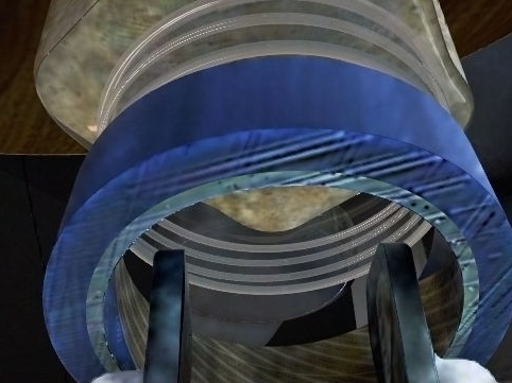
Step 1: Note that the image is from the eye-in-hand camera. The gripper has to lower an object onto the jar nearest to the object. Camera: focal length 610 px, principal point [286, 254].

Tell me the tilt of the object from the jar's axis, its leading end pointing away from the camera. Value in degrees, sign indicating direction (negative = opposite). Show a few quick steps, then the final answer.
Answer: If it were straight, the object would be seen about 54° from end-on
It's seen about 43° from end-on
Its back end leans 54 - 43 = 11° nearer to the camera, so its leading end points further from the camera
Answer: 11

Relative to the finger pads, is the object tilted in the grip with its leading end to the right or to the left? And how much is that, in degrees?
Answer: 1 degree right

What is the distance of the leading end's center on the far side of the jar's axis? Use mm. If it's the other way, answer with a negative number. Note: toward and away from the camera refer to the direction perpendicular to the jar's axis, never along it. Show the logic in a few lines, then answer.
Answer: Leading end at [280, 247], jar at [278, 200]
Gap along the axis ≈ 11.6 mm
Pushed straight on, it lands at [277, 210]
Its miss has a component of 10.2 px further from the camera
Scale that way ≈ 2.62 px/mm
Offset = 10.2 / 2.62 = 3.9 mm
Answer: 3.9

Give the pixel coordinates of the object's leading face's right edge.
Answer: [484, 232]

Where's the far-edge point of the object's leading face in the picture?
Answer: [289, 370]

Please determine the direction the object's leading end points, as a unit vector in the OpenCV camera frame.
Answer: [-0.06, -0.68, 0.73]
